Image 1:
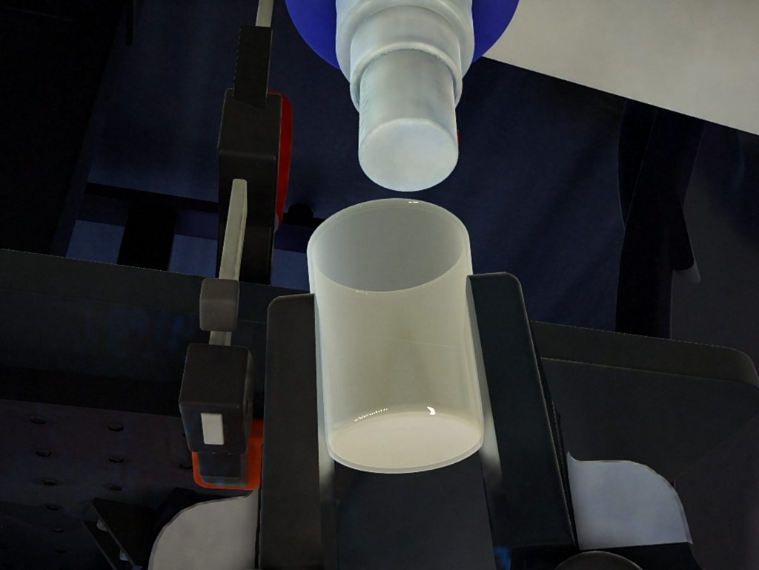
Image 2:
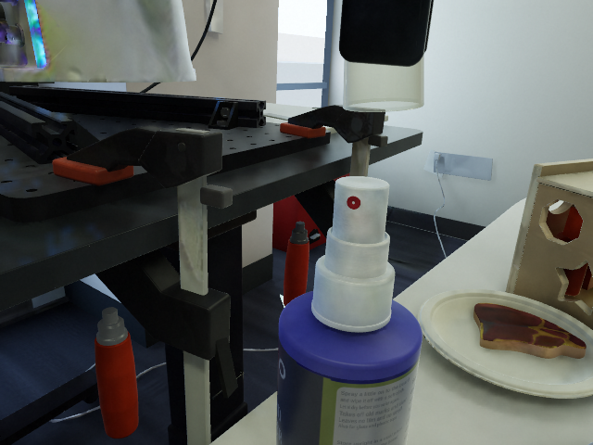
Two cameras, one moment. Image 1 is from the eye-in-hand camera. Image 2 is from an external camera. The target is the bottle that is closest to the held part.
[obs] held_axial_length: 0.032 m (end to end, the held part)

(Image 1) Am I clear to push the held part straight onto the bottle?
Not yet. Tilt the held part's back end 3.3 deg left and 4.8 deg to the near side, pivoting on its leading end. Shift the held part 3.7 mm right and 3.5 mm to the far side. Then push it straight on.
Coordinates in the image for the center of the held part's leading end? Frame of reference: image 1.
(388, 249)
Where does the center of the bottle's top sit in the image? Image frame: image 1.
(408, 158)
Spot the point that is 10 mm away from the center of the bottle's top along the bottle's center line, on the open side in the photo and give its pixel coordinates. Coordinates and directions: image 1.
(410, 200)
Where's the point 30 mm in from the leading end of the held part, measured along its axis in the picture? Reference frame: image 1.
(405, 435)
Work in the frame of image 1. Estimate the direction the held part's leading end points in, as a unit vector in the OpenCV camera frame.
[-0.07, -0.83, 0.55]
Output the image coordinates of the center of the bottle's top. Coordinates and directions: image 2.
(362, 181)
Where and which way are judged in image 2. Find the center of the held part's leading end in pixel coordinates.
(382, 106)
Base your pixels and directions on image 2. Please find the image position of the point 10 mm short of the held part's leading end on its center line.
(383, 72)
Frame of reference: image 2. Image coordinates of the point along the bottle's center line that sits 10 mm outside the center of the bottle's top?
(365, 150)
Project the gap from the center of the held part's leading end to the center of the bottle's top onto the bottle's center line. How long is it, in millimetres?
23.4 mm
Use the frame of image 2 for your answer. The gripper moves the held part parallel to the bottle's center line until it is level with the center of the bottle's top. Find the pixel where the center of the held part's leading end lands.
(375, 180)
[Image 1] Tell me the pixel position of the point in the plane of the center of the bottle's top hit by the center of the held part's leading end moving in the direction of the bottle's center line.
(386, 143)
